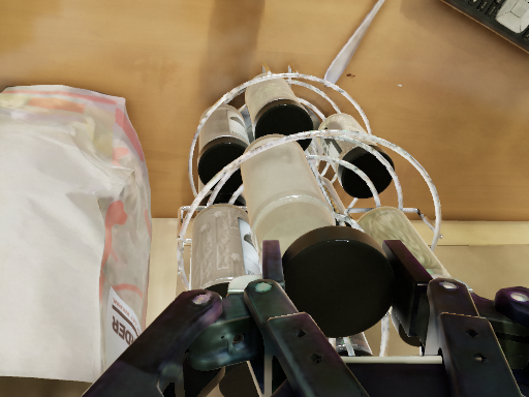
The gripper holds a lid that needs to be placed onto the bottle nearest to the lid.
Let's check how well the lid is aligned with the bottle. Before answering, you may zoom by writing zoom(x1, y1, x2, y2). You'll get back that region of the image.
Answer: zoom(180, 100, 450, 370)
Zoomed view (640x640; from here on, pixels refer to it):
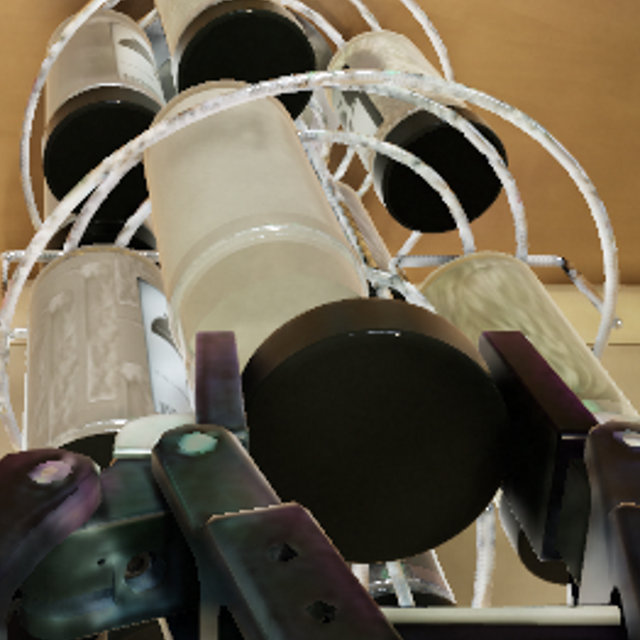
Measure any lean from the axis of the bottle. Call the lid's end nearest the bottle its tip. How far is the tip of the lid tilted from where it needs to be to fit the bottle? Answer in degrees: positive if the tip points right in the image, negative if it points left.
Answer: +4.2°
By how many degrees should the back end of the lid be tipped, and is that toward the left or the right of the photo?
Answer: 4.2°, toward the right.
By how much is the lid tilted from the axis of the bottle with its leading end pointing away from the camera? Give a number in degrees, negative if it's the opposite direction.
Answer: +12.8
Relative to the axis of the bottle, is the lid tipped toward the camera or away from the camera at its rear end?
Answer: Toward
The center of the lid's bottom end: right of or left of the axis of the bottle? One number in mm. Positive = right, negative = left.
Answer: +10
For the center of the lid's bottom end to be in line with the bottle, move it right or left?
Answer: Left
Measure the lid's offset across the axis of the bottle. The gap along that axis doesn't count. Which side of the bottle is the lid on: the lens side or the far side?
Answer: the lens side
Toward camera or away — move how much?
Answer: 3 mm away from the camera.
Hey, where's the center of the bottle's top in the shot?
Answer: (271, 314)
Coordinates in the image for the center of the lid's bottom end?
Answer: (361, 413)
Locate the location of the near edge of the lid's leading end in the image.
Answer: (326, 302)
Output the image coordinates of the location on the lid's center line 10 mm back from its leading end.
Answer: (370, 447)
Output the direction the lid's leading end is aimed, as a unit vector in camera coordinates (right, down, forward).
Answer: [0.01, -0.37, 0.93]
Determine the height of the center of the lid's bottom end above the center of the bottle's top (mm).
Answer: 38 mm
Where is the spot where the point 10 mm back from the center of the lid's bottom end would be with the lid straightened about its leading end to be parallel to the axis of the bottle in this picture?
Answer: (378, 455)
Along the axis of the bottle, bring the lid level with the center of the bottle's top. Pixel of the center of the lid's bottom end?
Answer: (311, 286)
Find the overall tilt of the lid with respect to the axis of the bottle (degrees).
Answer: 13.5°
